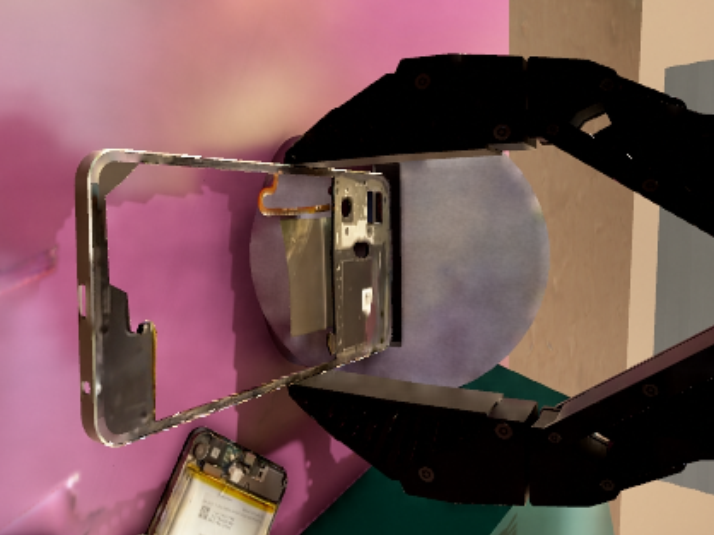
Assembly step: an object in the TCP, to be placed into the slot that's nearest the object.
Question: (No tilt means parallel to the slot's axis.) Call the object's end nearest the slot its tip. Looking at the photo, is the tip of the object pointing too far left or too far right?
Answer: It's pointing too far right.
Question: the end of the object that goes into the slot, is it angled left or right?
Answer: right
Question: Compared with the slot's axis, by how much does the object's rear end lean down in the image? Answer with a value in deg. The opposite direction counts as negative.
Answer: 1
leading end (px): [385, 260]
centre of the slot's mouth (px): [387, 255]
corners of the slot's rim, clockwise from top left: [372, 163], [400, 162], [401, 347], [374, 345]
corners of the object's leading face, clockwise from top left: [378, 184], [391, 183], [393, 338], [380, 336]
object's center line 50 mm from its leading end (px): [327, 268]
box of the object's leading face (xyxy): [378, 183, 393, 338]
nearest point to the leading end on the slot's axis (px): [386, 255]
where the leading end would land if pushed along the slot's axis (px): [386, 260]
